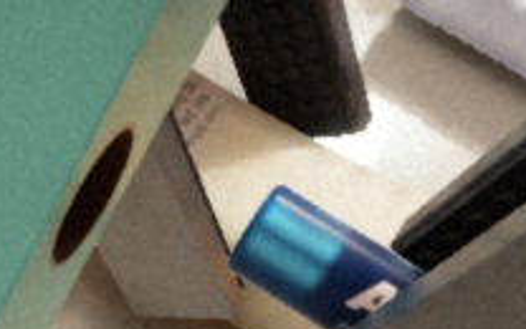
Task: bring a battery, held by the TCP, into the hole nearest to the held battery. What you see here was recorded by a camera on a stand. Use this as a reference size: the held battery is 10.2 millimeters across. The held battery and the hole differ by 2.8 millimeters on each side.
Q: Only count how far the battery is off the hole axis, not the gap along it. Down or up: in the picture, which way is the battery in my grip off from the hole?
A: up
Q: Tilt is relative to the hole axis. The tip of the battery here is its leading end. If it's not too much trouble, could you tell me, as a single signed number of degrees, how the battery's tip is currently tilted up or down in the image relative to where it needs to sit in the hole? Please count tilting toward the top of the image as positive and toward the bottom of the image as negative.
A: +1.8°
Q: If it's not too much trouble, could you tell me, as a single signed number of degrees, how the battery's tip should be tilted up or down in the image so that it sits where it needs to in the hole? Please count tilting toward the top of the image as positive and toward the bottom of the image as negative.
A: -1.8°
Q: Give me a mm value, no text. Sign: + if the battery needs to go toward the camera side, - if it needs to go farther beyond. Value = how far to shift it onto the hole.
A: 2
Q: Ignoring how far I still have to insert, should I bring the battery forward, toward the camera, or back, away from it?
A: I should bring it forward.
